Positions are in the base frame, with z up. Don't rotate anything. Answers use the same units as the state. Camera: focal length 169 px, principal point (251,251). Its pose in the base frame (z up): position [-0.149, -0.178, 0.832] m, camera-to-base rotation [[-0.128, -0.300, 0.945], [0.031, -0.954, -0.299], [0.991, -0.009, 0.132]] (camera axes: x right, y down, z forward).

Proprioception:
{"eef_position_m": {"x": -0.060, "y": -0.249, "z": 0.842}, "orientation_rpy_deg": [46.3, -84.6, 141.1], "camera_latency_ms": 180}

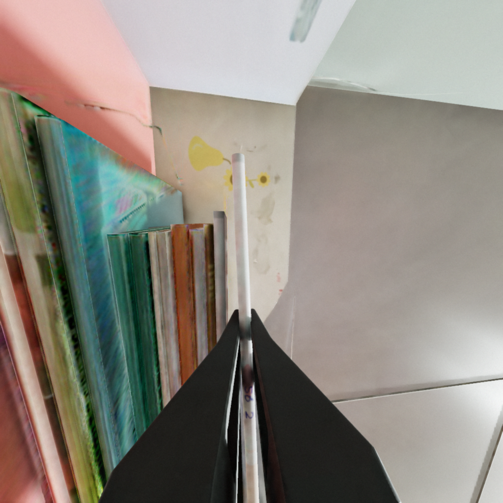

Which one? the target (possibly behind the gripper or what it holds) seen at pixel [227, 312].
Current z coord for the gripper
0.842 m
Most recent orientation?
[46.3, -84.6, 141.1]
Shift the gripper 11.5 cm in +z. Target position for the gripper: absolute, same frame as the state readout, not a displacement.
{"x": -0.060, "y": -0.249, "z": 0.957}
